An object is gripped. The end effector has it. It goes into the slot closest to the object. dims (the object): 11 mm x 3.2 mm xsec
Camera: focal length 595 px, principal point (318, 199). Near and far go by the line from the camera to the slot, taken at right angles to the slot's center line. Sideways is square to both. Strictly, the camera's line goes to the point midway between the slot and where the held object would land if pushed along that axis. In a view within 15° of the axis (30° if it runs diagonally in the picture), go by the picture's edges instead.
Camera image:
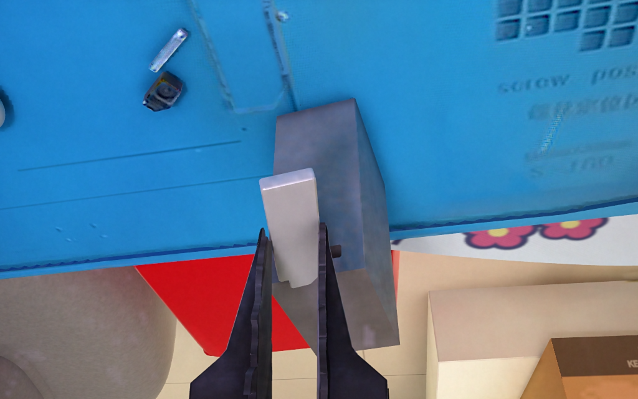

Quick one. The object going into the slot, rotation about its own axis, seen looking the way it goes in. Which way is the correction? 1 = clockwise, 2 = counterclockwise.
1
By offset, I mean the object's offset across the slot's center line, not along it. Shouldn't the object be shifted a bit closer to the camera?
No
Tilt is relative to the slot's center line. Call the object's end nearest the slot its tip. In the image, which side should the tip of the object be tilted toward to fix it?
Right
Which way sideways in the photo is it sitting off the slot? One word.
left
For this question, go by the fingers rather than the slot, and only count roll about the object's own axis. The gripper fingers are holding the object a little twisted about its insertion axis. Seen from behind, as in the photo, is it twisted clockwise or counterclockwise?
Counterclockwise
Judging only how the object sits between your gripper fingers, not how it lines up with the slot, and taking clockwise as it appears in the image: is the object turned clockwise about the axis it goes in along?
No
